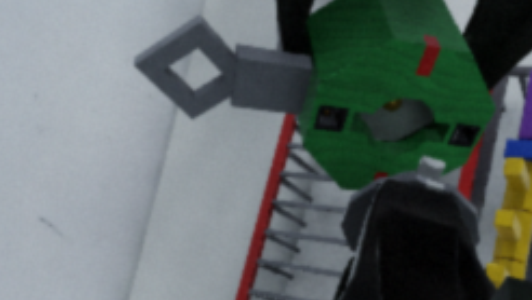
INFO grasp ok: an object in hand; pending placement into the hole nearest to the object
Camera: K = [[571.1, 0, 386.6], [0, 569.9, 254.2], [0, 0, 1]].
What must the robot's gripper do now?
Tilt the object's back end 16° to the right and 9° away from the viewer, pivoting on its leading end. Shift the object 3.2 mm to the right and 5.3 mm away from the viewer. Then guide it straight in.
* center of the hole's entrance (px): (400,127)
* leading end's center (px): (413,196)
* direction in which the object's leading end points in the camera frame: [0.10, -0.74, 0.66]
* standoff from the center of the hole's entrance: 38.2 mm
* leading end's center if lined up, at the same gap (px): (427,204)
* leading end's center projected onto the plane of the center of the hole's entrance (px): (388,119)
